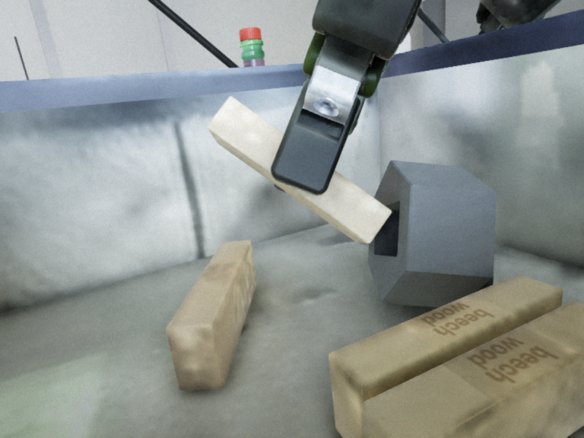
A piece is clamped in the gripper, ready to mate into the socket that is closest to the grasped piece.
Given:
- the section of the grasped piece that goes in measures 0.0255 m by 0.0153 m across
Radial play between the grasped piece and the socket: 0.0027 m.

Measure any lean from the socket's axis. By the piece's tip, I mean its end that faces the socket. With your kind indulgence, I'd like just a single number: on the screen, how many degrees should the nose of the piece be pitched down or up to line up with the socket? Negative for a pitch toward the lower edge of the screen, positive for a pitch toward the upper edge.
+31°
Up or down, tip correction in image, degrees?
Up 31°
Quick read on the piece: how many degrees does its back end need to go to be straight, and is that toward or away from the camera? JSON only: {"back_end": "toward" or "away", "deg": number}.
{"back_end": "toward", "deg": 2}
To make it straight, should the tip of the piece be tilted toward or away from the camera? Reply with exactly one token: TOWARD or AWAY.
AWAY
